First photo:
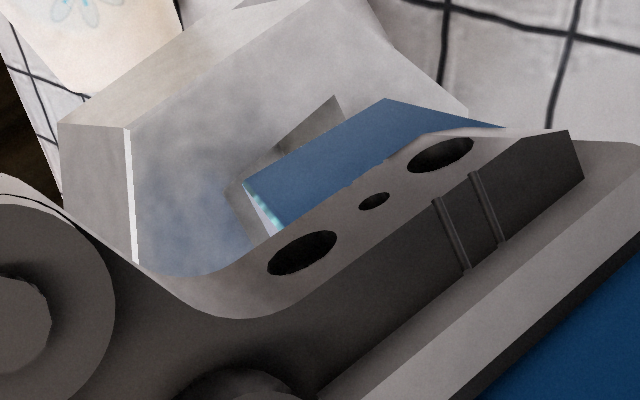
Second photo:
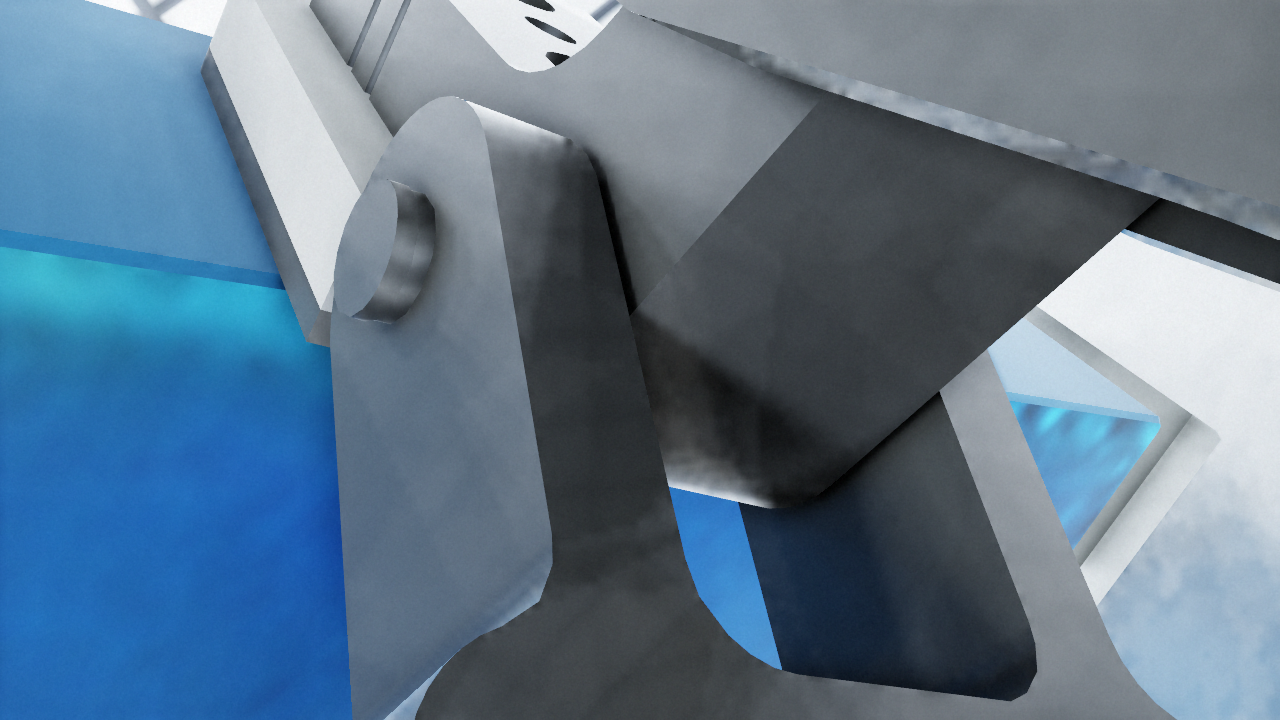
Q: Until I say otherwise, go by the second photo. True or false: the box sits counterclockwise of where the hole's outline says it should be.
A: False.
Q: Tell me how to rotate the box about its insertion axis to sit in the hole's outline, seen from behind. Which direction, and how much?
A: Counterclockwise, 3 degrees
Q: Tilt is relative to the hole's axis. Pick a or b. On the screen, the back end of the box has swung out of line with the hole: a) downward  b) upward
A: a
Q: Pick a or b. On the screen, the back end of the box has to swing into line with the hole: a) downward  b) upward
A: b
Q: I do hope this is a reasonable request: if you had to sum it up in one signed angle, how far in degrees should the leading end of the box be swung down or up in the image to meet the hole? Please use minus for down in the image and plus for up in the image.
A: -13°
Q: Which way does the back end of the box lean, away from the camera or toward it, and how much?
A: Toward the camera, 19 degrees.
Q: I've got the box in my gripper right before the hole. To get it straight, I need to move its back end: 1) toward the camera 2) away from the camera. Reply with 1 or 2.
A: 2
